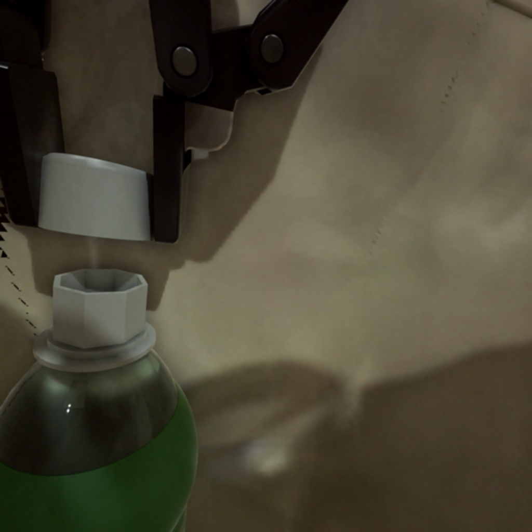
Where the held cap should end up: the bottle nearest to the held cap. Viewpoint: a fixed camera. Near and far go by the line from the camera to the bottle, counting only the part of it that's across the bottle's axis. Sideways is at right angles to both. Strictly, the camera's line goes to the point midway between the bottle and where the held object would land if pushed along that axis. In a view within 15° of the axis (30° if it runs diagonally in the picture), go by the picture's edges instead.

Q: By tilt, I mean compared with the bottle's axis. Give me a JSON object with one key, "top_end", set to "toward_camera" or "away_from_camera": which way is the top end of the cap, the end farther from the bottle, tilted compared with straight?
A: {"top_end": "away_from_camera"}

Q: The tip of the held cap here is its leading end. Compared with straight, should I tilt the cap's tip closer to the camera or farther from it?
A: Farther from the camera.

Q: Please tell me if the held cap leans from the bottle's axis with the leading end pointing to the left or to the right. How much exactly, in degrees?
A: 2° left

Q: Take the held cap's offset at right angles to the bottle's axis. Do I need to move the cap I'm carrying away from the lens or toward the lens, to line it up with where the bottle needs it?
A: I need to move it toward the lens.

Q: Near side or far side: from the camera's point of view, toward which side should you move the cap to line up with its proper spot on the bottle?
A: Near side
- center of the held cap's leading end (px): (102, 232)
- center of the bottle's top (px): (103, 279)
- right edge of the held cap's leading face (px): (155, 239)
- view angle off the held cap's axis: 86°
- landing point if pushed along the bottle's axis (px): (100, 273)
